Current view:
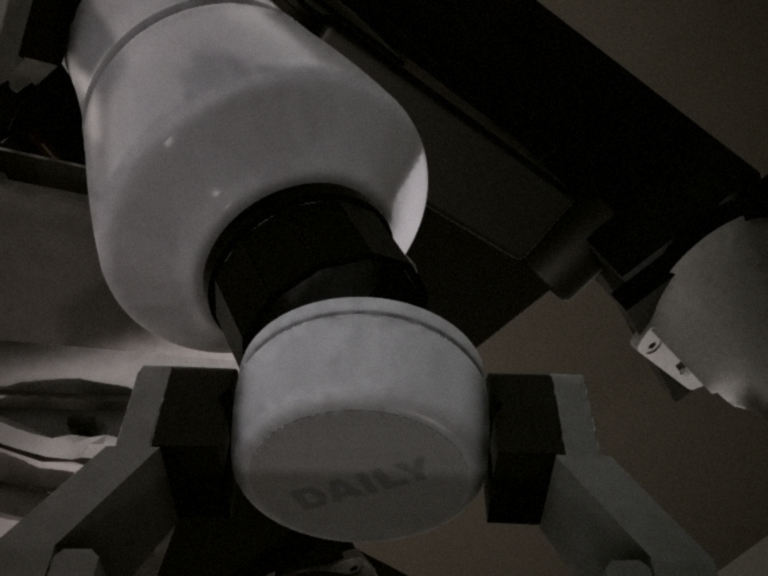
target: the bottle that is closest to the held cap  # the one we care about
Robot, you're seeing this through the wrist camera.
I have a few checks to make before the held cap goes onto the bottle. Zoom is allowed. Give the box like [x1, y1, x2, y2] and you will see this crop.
[150, 166, 560, 576]
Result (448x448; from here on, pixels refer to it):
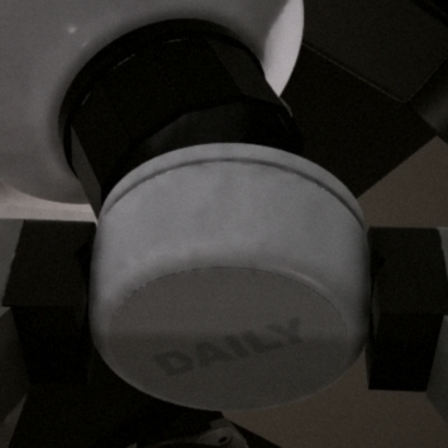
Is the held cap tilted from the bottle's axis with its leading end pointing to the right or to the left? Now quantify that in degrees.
24° right
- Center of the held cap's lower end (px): (232, 238)
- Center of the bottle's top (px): (205, 183)
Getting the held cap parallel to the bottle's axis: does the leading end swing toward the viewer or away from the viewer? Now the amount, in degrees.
10° toward
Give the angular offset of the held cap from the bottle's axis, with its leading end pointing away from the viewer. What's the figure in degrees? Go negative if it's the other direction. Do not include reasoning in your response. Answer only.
10
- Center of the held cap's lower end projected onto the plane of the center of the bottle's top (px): (206, 193)
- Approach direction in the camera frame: [-0.42, -0.63, 0.65]
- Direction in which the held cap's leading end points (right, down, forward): [0.01, -0.68, 0.74]
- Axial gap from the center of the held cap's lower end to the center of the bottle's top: 10.0 mm
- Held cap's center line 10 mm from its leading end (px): (230, 291)
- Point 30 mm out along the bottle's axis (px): (291, 332)
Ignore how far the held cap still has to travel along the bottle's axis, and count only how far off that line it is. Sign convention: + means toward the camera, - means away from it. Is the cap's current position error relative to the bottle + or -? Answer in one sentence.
The error is -.
